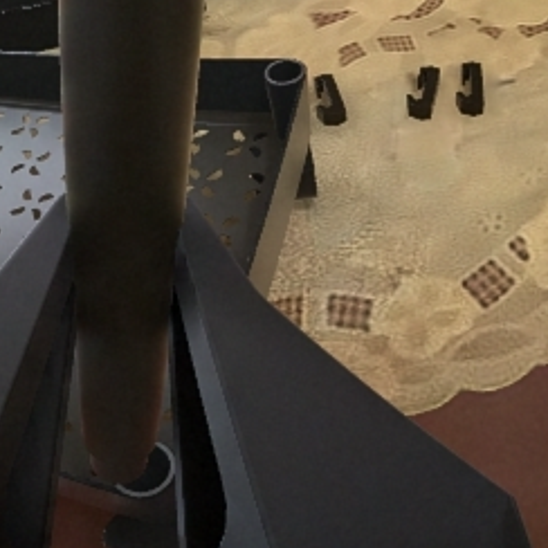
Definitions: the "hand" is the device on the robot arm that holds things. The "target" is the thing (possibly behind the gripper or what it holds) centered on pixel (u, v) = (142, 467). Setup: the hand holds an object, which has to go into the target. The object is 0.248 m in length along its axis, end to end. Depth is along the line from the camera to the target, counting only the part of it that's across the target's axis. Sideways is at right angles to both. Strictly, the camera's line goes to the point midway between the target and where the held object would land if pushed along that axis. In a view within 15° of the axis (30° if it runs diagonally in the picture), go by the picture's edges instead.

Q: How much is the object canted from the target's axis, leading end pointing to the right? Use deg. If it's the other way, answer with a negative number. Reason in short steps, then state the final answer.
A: Leading end at (119, 461)
50 mm back along its center line: (121, 367)
If it were straight, that would be at (51, 373)
The difference has a component of 60.2 px to the right
At about 5.15 px/mm, that's 60.2 / 5.15 = 11.7 mm
Its back end leans asin(11.7 / 50) = 14° that way, so its leading end points to the left
Final answer: -14
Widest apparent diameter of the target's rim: 54 px
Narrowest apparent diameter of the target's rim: 45 px
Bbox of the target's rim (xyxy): [115, 445, 169, 491]
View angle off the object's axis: 22 degrees
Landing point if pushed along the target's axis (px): (130, 475)
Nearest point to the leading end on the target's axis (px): (131, 453)
